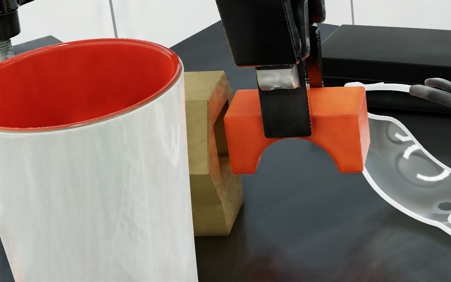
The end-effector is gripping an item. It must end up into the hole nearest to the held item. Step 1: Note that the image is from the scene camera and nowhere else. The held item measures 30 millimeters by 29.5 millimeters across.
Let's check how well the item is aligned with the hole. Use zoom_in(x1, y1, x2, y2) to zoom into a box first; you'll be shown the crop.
zoom_in(110, 12, 380, 282)
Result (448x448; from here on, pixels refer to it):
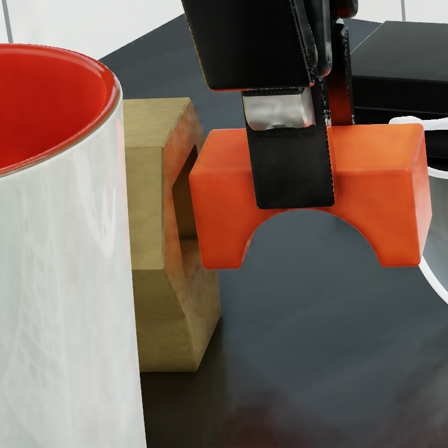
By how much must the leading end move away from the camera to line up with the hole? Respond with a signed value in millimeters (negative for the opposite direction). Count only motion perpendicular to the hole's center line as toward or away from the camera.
3.0
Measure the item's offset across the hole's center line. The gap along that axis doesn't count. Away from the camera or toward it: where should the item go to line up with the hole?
Away from it
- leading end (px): (205, 198)
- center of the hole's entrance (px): (191, 214)
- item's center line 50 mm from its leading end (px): (382, 194)
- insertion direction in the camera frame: [-0.97, 0.02, 0.26]
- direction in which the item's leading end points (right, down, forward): [-0.97, 0.02, 0.25]
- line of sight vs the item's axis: 76 degrees
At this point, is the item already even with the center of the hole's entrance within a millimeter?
no
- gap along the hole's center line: 5.1 mm
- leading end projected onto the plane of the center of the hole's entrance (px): (188, 199)
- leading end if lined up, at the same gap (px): (208, 213)
